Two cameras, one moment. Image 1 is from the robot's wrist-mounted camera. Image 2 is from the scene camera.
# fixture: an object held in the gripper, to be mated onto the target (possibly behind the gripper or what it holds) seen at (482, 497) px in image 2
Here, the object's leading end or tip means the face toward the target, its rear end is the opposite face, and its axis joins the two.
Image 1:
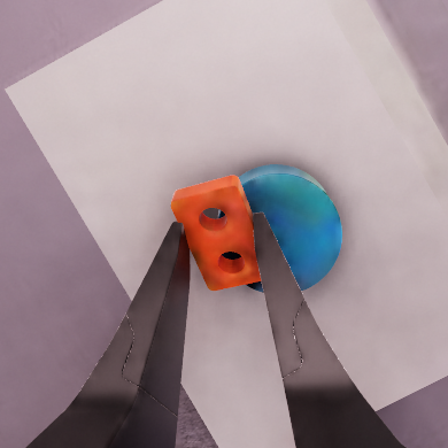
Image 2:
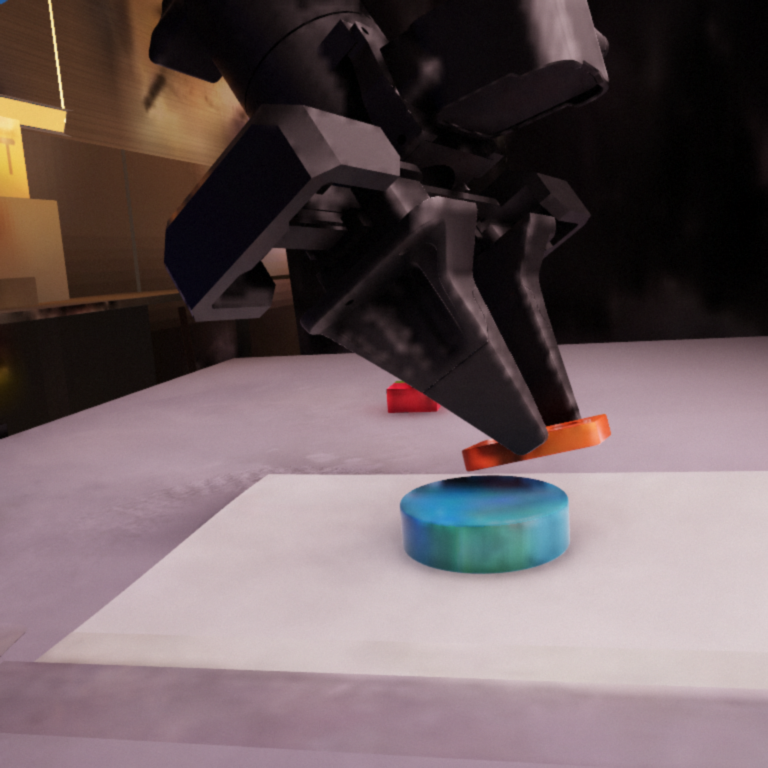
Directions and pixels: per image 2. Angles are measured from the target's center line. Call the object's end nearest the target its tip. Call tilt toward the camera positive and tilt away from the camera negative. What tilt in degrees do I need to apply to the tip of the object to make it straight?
-9°

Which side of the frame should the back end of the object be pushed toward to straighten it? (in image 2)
Right

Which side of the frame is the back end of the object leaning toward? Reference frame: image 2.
Left

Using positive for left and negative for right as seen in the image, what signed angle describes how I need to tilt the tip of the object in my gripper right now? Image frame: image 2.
12°

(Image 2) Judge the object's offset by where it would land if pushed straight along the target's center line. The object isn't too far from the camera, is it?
Yes, it is.

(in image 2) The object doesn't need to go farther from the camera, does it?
No, it doesn't.

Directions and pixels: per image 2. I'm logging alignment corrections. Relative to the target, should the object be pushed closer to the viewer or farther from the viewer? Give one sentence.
It should be pushed closer to the viewer.

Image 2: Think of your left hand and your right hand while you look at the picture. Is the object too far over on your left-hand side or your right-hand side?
It's too far over on the right-hand side.

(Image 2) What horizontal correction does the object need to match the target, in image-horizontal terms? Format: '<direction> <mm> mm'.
left 18.3 mm
